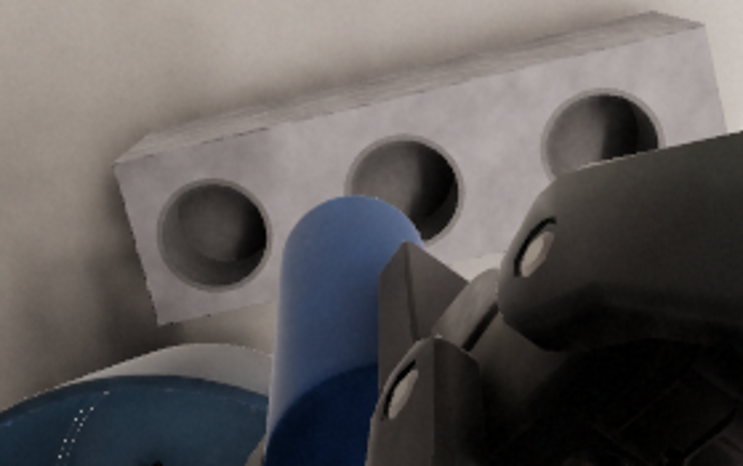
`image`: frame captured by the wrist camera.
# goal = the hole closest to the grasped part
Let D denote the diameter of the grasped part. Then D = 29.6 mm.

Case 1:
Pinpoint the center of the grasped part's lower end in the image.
(353, 264)

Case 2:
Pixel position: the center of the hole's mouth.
(404, 193)

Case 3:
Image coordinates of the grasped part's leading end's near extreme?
(353, 194)

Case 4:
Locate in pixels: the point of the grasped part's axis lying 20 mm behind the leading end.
(360, 313)

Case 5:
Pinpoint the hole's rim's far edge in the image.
(404, 245)

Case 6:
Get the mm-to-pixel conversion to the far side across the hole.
3.3

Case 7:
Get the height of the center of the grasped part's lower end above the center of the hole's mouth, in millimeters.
66

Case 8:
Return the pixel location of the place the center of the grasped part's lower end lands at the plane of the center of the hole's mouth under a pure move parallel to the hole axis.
(362, 167)

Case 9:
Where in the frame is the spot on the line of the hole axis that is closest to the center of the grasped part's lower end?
(413, 301)

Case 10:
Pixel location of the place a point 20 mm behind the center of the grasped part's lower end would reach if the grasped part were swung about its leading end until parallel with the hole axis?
(349, 313)

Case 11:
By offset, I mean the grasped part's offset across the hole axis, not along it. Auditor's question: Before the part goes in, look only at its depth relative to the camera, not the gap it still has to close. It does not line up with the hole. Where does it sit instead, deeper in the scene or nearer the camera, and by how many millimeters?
Nearer the camera, 8 mm

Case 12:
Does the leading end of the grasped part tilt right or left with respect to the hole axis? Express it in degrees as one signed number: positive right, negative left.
-6

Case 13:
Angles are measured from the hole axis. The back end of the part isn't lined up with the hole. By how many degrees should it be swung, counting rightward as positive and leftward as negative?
-6°
